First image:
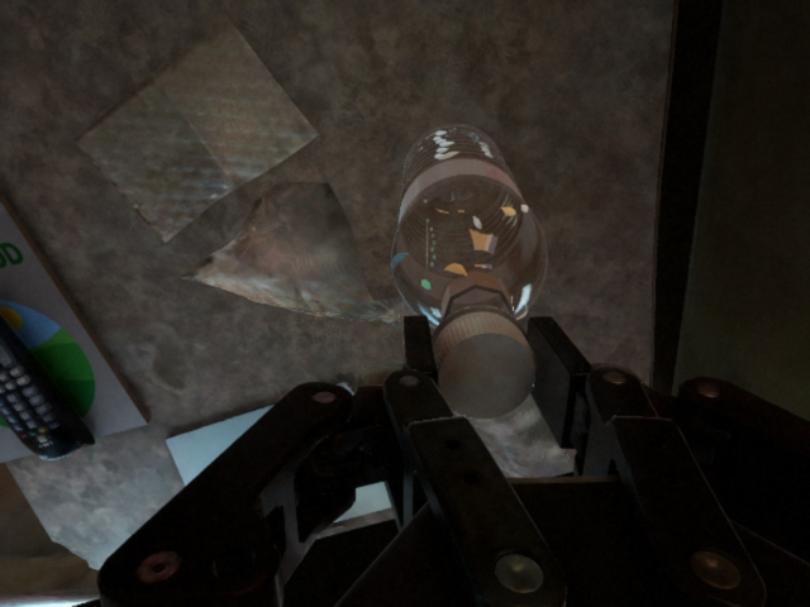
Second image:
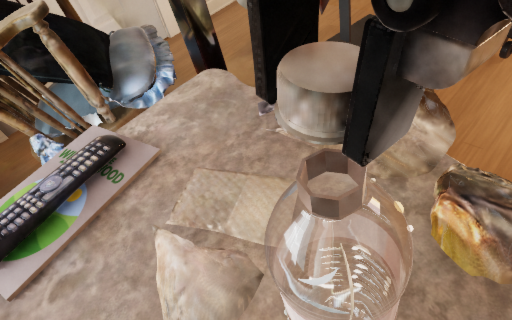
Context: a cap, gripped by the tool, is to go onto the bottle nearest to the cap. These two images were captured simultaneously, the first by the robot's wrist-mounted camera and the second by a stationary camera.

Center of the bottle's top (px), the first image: [478, 316]

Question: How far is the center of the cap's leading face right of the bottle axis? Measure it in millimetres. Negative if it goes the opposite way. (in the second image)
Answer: -1
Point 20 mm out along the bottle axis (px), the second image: [328, 129]
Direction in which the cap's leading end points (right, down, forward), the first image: [-0.04, -0.36, 0.93]

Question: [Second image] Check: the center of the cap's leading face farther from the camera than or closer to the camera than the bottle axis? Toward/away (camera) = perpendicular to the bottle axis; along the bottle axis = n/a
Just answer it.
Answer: Farther

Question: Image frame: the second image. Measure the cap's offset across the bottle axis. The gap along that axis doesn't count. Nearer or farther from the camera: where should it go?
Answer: nearer
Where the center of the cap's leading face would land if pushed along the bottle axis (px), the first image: [471, 312]
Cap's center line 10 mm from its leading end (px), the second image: [327, 82]
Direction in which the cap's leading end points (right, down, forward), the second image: [0.06, 0.70, 0.71]

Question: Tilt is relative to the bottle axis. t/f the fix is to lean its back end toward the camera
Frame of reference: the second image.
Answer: true

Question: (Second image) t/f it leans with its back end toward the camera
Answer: false
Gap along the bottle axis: 25 mm
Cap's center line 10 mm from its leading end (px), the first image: [483, 367]
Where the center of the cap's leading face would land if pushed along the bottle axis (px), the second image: [328, 166]
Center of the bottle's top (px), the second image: [330, 172]

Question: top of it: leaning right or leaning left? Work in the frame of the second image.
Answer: right

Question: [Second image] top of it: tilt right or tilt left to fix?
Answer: left
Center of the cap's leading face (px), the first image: [477, 352]
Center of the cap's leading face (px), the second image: [325, 111]
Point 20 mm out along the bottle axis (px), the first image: [483, 347]

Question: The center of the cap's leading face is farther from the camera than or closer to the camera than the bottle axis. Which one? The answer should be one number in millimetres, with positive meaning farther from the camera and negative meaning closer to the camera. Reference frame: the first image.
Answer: -2

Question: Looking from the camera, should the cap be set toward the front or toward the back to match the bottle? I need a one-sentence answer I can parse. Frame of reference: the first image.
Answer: It should be set toward the back.
